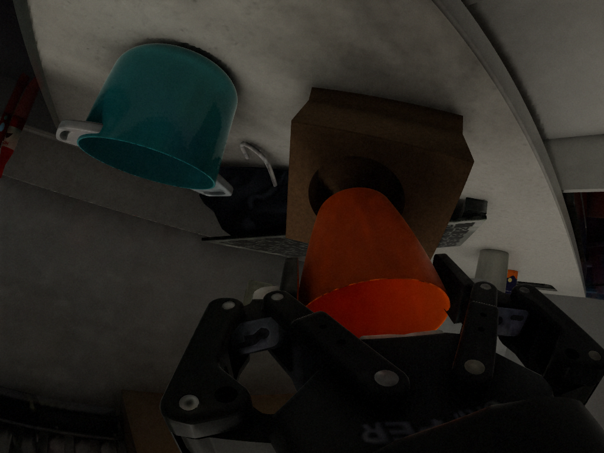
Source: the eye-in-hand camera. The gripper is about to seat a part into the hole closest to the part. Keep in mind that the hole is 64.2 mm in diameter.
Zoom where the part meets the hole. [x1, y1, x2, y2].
[270, 130, 510, 370]
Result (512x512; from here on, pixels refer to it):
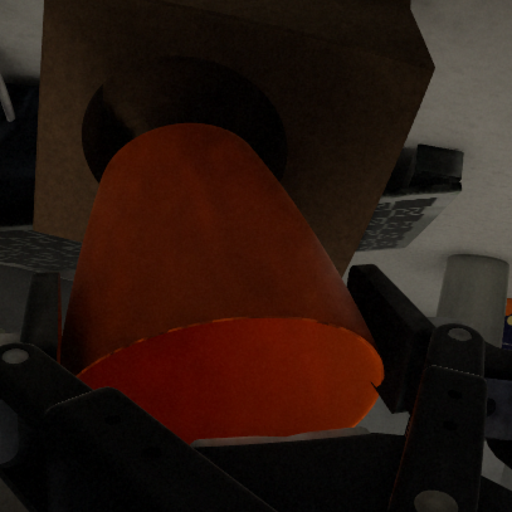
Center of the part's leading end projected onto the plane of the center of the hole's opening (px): x=184, y=174
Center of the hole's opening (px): x=182, y=149
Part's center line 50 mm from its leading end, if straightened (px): x=153, y=308

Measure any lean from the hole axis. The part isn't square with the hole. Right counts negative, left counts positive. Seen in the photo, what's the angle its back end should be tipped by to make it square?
16°

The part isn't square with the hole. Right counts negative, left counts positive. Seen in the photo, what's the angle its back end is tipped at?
-16°
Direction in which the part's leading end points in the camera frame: [0.00, -0.68, 0.73]

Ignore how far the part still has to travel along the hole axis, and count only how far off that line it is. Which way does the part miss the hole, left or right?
right

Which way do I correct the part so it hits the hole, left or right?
left
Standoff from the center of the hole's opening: 7 mm
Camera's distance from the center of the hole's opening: 20.7 cm

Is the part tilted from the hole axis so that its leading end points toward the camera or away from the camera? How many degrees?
Toward, 1 degree

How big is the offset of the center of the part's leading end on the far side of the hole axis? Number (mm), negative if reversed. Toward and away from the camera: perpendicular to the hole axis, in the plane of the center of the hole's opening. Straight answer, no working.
9

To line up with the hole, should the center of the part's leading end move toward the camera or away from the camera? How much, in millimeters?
Toward, 9 mm
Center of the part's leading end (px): x=181, y=187
